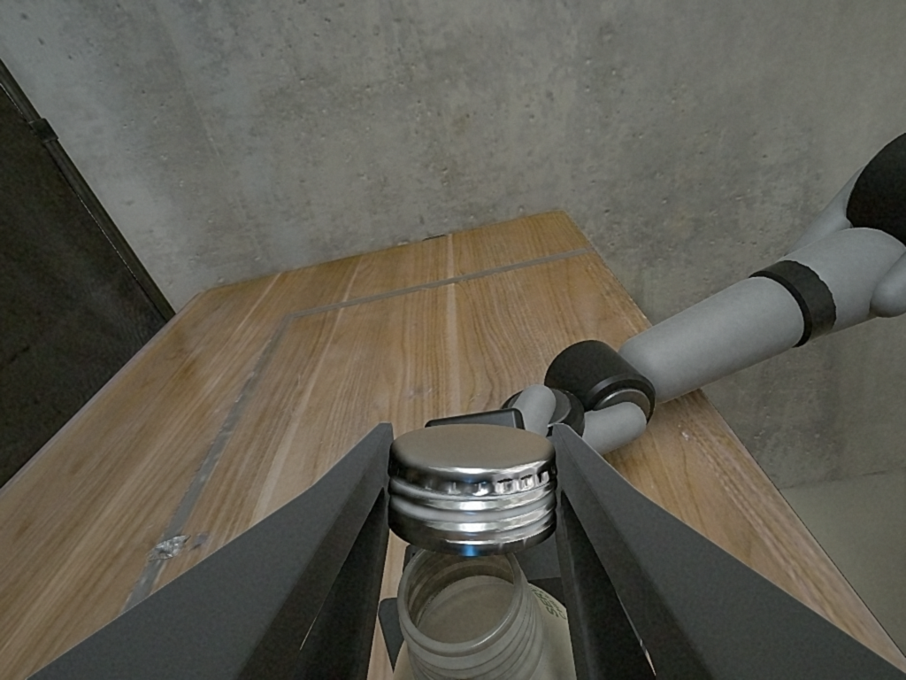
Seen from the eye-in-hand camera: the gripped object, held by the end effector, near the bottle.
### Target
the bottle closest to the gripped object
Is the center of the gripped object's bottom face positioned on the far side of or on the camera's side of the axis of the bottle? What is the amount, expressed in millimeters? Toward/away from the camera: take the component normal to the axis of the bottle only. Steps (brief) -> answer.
Bottom at (471, 514), bottle at (458, 583)
Gap along the axis ≈ 25.8 mm
Pushed straight on, it lands at (492, 581)
Its miss has a component of 10.6 px towards the camera
Scale that way ≈ 3.56 px/mm
Offset = 10.6 / 3.56 = 3.0 mm
=> Camera's side, 3.0 mm

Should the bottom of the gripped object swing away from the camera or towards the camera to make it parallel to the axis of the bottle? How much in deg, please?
Away, 24°

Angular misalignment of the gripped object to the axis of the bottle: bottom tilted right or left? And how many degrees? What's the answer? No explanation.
Left, 18°
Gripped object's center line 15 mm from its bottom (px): (472, 450)
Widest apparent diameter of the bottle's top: 133 px
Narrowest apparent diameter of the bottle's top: 115 px
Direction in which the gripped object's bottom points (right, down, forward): [0.00, 1.00, 0.06]
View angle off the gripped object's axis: 67°
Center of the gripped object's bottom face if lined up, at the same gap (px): (434, 517)
